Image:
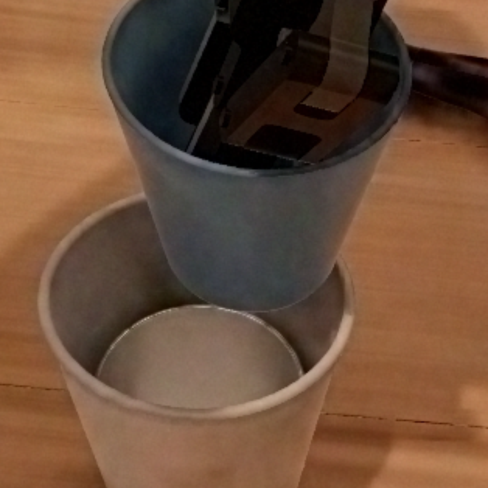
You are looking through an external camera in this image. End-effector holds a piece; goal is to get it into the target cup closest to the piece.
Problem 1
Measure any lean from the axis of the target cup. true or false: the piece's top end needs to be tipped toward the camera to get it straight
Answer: false
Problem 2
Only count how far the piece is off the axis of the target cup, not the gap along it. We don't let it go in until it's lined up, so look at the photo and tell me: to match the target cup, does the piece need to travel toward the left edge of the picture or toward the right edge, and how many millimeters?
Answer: Toward the left edge, 15.8 mm
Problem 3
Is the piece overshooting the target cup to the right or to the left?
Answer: right
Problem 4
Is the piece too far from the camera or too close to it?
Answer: Too far from the camera, by 12.8 mm.
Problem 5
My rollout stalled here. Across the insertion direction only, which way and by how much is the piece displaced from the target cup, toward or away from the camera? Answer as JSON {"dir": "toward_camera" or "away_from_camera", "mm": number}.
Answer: {"dir": "away_from_camera", "mm": 12.8}
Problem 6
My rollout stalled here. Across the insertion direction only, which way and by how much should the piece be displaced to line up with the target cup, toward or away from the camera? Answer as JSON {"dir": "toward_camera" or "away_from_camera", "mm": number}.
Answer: {"dir": "toward_camera", "mm": 12.8}
